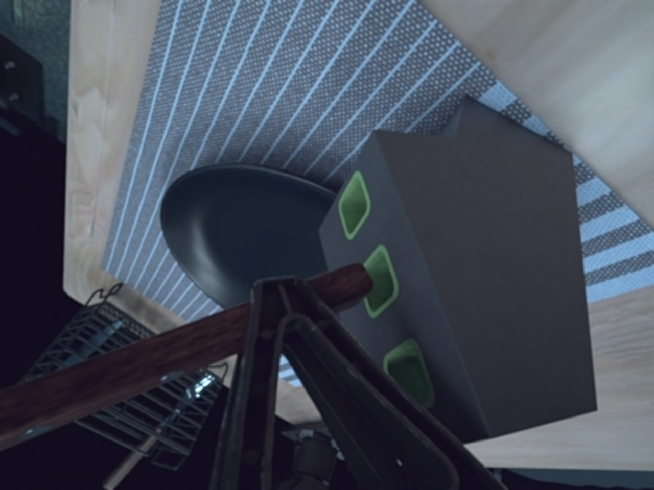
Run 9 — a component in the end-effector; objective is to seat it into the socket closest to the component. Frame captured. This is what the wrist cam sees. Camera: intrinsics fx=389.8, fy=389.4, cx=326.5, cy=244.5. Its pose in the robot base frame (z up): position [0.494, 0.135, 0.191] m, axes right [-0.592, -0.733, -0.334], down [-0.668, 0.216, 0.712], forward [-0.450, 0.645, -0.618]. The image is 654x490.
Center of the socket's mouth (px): (376, 282)
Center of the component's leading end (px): (361, 281)
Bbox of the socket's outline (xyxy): [359, 247, 396, 315]
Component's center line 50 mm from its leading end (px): (215, 338)
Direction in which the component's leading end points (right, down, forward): [0.82, -0.25, 0.52]
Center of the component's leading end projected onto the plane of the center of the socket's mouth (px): (386, 280)
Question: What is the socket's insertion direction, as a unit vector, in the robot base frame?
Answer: [-0.71, -0.44, -0.55]
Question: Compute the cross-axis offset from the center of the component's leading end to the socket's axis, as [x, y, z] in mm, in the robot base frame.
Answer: [-2.1, 6.1, -2.1]
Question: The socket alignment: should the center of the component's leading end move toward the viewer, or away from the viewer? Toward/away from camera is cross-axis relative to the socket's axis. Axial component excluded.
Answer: Away
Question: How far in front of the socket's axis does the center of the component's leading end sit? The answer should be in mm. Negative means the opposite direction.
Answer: +6.8
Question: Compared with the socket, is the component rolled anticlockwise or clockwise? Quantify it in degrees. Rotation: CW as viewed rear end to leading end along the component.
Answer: 0 degrees
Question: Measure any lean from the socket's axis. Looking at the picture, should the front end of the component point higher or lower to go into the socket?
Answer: lower
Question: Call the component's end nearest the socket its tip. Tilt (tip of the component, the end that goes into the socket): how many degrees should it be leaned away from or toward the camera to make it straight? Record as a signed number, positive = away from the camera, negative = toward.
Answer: -8°
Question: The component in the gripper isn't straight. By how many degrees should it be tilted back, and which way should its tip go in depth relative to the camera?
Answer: 8°, tip toward the camera
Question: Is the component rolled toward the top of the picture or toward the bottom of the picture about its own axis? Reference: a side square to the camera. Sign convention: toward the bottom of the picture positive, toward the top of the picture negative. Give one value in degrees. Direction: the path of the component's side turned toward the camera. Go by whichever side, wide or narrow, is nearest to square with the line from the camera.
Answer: -16
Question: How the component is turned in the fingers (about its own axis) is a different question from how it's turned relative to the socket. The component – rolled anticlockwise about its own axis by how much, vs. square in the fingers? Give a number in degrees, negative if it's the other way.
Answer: -2
